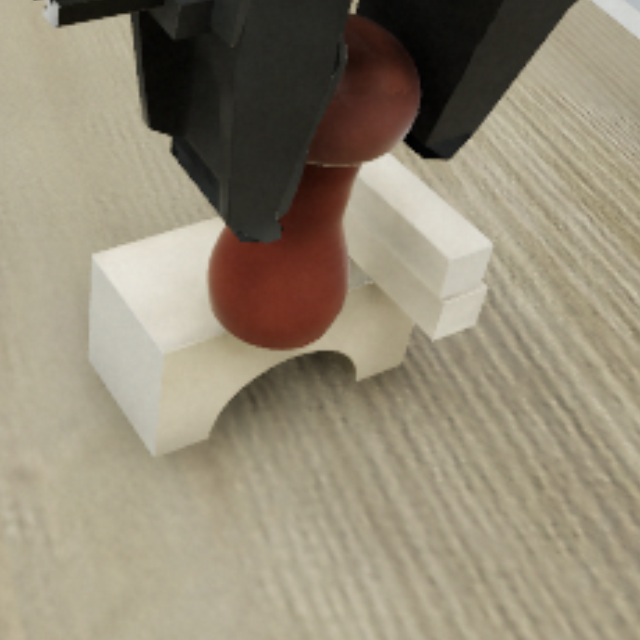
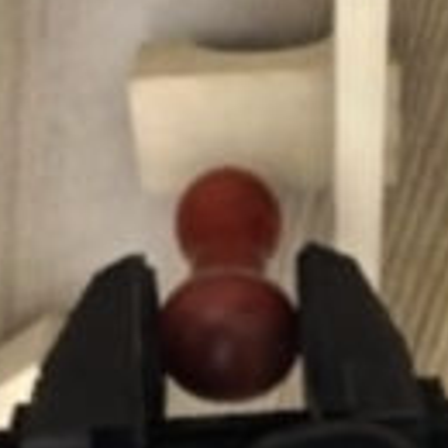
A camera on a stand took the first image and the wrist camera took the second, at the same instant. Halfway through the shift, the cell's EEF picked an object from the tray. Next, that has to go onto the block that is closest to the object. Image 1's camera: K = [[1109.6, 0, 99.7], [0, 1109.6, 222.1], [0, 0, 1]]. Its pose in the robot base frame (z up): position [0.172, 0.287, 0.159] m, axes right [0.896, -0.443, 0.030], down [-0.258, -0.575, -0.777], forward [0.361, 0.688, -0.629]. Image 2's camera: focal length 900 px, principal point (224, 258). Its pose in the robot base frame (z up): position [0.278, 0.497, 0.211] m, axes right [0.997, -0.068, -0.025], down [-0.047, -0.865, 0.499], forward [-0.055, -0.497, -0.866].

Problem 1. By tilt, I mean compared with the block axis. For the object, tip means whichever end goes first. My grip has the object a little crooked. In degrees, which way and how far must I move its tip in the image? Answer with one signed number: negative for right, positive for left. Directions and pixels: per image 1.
-3°
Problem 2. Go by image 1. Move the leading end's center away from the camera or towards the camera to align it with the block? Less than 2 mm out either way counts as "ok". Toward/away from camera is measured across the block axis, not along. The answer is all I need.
away
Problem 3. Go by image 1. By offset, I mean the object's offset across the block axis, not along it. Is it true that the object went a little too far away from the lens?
No
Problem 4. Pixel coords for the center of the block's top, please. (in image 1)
(228, 268)
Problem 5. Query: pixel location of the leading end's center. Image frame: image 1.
(270, 304)
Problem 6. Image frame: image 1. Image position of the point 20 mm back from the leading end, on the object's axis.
(291, 222)
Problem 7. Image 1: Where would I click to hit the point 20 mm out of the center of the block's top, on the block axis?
(239, 185)
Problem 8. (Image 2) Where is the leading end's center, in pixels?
(228, 207)
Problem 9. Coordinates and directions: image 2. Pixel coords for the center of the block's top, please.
(231, 136)
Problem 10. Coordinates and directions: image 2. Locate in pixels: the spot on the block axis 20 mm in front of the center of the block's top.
(229, 172)
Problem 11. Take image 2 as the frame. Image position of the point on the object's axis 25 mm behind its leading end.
(228, 268)
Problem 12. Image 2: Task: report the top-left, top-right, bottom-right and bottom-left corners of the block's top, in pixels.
(125, 79), (329, 67), (330, 189), (141, 199)
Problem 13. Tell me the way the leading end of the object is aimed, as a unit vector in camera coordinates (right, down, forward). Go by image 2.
[0.01, -0.56, 0.83]
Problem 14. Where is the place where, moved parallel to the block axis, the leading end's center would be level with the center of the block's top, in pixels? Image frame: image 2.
(229, 199)
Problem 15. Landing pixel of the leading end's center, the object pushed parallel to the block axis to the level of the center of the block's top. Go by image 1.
(266, 323)
